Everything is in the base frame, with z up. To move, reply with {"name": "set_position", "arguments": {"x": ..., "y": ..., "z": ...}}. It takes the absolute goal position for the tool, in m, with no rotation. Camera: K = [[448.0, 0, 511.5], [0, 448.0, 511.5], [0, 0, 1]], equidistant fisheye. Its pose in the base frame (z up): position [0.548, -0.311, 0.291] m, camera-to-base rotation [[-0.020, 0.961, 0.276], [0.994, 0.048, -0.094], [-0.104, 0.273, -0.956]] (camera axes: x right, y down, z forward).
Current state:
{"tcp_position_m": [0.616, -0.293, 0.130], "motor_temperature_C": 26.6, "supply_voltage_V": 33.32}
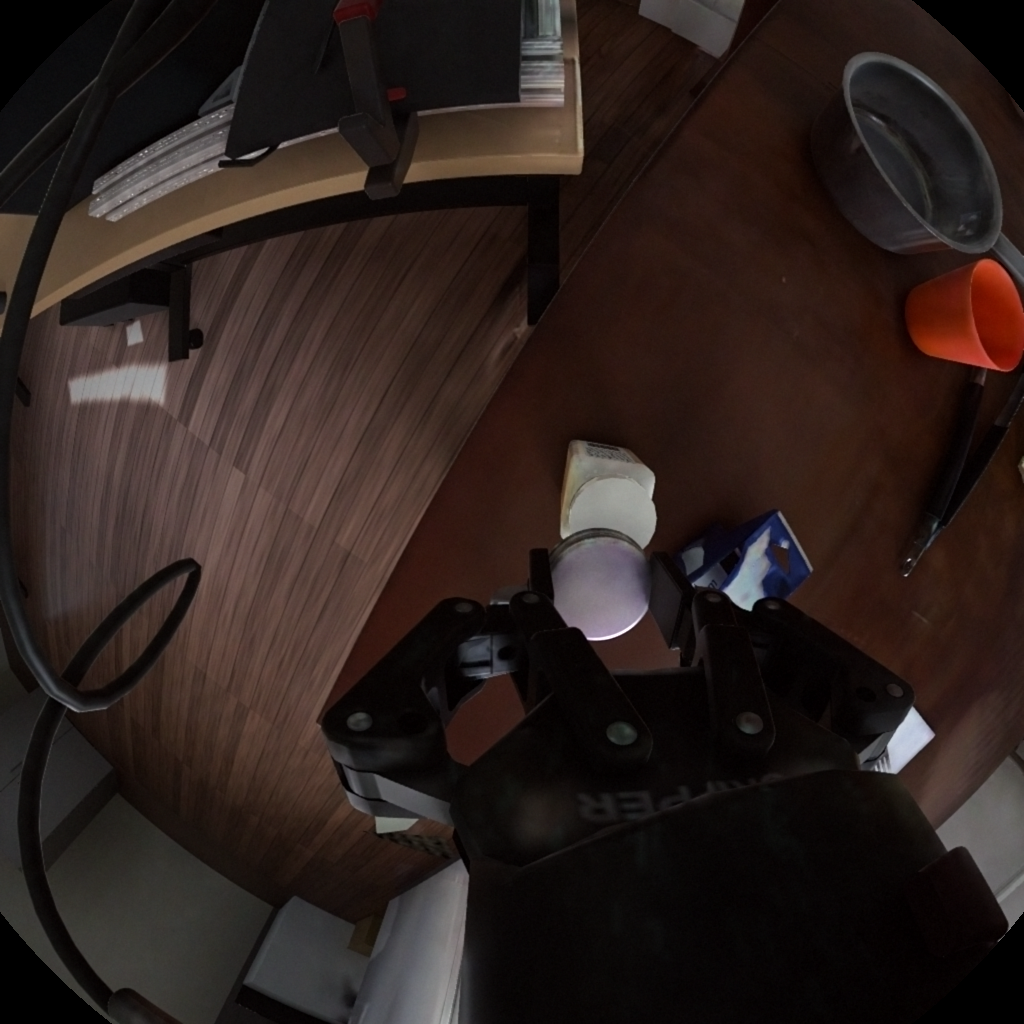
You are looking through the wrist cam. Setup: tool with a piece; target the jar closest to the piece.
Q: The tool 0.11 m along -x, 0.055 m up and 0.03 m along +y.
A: {"name": "set_position", "arguments": {"x": 0.506, "y": -0.263, "z": 0.185}}
